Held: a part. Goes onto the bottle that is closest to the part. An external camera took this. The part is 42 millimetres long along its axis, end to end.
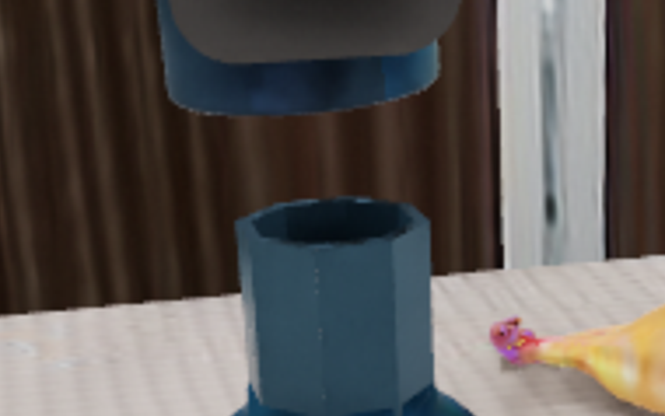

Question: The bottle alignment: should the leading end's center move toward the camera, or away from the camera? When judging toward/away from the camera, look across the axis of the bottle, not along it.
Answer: Away
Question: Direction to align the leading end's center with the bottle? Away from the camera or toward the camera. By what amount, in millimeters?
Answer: 7 mm away
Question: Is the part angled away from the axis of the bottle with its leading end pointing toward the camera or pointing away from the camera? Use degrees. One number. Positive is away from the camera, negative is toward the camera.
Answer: 0
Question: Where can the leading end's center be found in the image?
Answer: (305, 89)
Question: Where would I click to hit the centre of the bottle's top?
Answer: (330, 220)
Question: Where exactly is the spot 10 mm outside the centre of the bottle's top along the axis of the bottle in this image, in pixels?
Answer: (324, 117)
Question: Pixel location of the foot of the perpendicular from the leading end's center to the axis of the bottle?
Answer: (321, 74)
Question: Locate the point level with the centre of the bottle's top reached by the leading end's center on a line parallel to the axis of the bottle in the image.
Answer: (315, 241)
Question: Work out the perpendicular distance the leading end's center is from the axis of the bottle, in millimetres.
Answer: 7
